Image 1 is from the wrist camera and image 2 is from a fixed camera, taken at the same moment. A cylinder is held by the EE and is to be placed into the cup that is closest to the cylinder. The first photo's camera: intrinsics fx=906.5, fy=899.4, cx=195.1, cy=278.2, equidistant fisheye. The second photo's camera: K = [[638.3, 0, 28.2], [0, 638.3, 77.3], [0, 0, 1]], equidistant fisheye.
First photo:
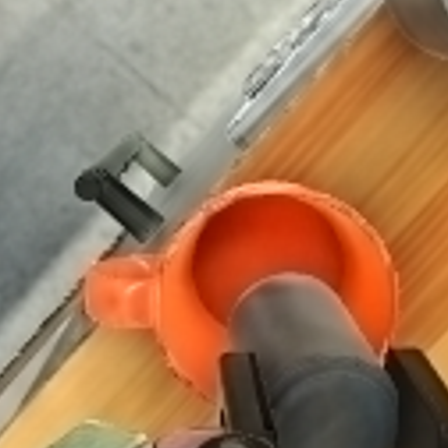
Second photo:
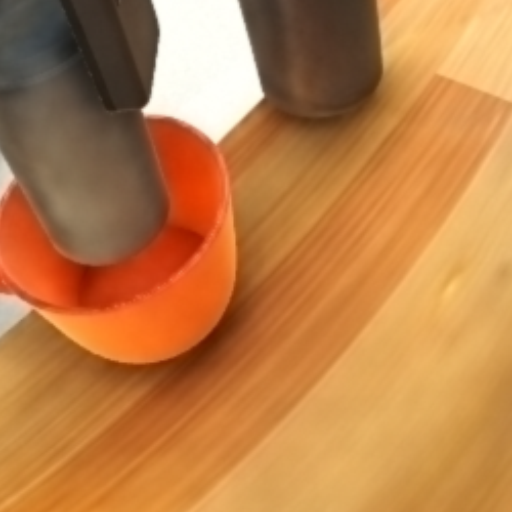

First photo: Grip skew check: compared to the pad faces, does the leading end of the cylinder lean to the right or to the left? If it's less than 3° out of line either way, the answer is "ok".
ok
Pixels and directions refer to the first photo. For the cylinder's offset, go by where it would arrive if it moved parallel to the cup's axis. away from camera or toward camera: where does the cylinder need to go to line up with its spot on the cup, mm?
toward camera, 5.1 mm
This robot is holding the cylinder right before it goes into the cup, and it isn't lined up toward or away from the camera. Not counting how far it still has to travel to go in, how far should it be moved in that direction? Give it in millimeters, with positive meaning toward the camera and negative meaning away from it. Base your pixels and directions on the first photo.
+5.1 mm
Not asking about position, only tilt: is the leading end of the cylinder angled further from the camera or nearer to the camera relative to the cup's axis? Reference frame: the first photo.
Nearer
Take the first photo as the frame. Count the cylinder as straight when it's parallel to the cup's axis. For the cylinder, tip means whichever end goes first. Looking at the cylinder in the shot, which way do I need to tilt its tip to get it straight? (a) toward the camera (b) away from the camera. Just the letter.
b
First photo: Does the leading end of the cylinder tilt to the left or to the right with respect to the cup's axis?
Left
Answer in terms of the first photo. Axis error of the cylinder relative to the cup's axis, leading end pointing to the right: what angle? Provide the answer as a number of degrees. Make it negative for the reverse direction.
-4
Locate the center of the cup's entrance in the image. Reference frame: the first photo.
(276, 308)
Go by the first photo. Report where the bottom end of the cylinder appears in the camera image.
(287, 330)
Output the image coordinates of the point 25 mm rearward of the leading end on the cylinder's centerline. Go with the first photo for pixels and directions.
(304, 370)
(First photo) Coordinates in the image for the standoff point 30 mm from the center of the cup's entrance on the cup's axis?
(284, 351)
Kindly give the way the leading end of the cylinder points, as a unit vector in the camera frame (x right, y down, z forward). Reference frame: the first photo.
[-0.05, -0.28, 0.96]
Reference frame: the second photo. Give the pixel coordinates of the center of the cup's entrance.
(104, 202)
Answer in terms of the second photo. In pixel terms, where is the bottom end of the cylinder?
(108, 212)
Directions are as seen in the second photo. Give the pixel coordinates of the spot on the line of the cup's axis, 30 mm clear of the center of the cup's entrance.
(54, 111)
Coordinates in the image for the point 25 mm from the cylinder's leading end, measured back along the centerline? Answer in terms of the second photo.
(75, 138)
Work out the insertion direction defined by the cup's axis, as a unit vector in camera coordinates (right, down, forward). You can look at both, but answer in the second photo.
[0.41, 0.73, 0.55]
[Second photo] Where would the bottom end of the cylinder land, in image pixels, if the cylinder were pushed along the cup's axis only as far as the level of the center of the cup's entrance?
(111, 218)
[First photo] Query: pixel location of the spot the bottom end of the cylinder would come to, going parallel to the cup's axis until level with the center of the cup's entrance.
(286, 327)
